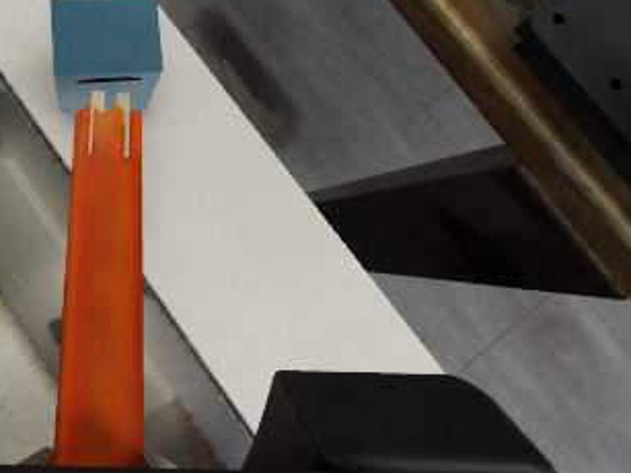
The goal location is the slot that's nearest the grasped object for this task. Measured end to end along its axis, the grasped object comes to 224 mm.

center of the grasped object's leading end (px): (110, 93)
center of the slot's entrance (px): (109, 79)
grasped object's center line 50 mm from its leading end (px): (106, 214)
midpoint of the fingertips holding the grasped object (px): (95, 462)
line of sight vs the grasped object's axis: 57°
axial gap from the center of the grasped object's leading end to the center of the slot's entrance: 0.71 cm
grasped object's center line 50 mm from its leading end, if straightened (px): (119, 222)
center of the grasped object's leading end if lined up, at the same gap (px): (110, 96)
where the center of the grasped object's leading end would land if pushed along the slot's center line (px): (109, 76)
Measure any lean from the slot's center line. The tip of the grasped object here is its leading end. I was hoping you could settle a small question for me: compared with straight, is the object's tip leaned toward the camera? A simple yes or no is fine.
No
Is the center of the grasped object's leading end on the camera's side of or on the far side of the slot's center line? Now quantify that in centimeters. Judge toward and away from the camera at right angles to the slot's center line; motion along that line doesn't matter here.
Hard to tell from this view: probably between 1.20 cm to the camera's side and 0.10 cm to the camera's side. A closer look or another angle would help.
